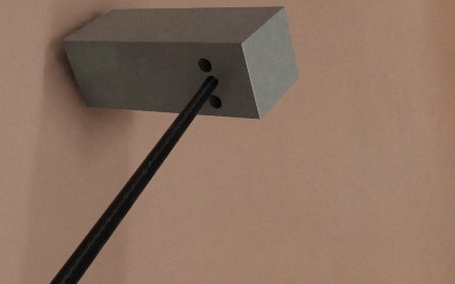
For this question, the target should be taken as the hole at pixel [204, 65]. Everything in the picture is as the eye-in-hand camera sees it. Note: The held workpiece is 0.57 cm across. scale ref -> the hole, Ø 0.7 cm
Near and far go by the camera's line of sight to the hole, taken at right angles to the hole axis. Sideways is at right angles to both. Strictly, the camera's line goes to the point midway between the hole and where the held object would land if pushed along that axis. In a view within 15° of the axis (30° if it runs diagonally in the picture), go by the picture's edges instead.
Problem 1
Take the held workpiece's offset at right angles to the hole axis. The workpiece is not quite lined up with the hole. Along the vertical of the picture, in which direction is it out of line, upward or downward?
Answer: Downward
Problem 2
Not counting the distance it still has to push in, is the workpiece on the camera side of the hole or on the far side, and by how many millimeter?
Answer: On the camera side, 1 mm.
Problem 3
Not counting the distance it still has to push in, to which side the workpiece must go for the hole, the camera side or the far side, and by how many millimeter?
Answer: To the far side, 1 mm.
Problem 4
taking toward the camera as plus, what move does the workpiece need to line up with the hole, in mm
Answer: -1 mm
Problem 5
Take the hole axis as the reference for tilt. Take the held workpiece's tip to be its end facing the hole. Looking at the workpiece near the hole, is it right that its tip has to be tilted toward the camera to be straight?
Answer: Yes
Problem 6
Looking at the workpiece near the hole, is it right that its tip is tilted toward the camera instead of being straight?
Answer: No
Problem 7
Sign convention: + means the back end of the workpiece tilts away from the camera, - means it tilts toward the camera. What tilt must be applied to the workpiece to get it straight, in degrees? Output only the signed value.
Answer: +16.3
